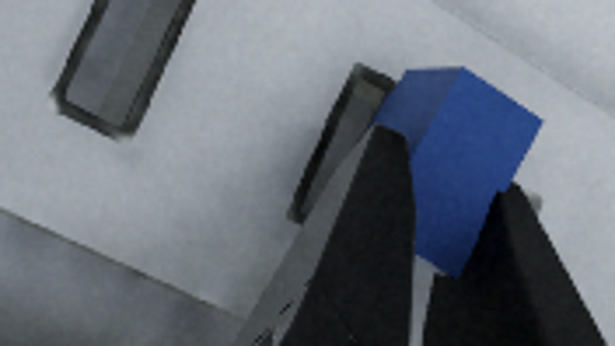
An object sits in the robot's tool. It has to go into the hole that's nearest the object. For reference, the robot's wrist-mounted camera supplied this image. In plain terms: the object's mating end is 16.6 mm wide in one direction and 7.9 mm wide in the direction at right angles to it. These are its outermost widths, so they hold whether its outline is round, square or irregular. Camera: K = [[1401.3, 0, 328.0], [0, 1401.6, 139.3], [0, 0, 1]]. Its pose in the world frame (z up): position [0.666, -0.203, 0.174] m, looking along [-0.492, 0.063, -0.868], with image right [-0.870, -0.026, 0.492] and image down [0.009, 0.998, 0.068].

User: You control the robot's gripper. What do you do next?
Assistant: Swing the object's tail end 11 degrees to the far side, pivoting on its leading end. Twist it 5 degrees counterclockwise, as seen from its tail end. Then slide it straight in.
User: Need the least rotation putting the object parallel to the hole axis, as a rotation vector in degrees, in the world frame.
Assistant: [-2, -11, 0]
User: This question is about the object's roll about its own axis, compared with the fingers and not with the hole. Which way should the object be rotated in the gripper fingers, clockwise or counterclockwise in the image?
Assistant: Counterclockwise
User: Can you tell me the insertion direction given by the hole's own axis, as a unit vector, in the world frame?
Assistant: [0.00, 0.00, -1.00]
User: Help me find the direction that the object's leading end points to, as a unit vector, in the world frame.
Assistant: [-0.19, 0.03, -0.98]
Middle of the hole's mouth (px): (363,161)
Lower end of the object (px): (379,161)
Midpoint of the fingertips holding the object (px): (416,176)
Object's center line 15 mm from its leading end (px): (423,168)
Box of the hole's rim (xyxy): [301, 77, 417, 236]
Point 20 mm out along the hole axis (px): (449,175)
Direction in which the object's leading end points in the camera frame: [-0.32, -0.03, 0.95]
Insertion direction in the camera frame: [-0.49, -0.07, 0.87]
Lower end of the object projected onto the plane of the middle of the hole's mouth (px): (365,159)
